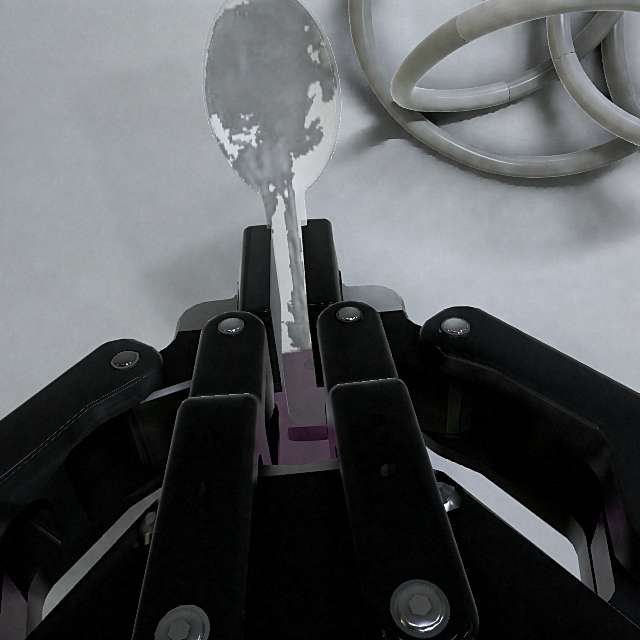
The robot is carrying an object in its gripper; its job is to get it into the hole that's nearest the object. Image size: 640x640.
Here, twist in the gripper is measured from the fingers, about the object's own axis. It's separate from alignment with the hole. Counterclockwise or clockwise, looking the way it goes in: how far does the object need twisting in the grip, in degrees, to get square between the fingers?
counterclockwise, 3 degrees
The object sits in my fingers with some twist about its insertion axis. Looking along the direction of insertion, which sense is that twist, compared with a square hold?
Clockwise
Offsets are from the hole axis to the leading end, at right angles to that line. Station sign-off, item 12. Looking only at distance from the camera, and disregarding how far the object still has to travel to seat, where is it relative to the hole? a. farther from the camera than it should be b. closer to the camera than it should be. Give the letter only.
b
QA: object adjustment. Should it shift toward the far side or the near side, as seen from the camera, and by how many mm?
Far side, 2.2 mm
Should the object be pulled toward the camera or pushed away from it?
pushed
